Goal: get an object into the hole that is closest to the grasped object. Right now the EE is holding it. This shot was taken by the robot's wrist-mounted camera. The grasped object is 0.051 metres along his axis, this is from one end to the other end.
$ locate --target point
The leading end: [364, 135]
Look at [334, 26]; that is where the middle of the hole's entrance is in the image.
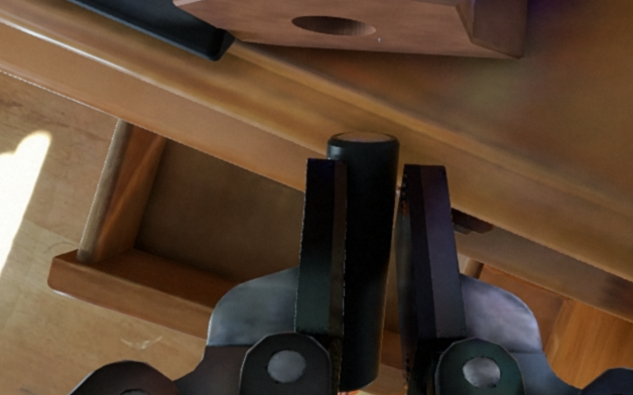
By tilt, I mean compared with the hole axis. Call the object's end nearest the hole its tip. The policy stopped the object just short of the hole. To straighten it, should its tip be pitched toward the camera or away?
Its tip should be pitched away from the camera.
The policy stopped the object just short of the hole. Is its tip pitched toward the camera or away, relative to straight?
Its tip is pitched toward the camera.
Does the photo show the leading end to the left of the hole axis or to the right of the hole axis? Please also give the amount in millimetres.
right, 6.5 mm
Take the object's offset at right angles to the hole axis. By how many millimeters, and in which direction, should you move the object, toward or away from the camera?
1.8 mm toward the camera
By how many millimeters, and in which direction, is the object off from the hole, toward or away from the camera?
1.8 mm away from the camera
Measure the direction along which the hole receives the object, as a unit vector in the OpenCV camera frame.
[0.05, -1.00, -0.02]
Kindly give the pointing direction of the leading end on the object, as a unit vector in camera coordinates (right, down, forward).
[0.06, -0.96, -0.26]
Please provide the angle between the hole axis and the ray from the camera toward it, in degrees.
77 deg
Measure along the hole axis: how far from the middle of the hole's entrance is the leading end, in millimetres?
19.2 mm
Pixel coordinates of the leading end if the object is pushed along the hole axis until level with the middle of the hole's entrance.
[369, 31]
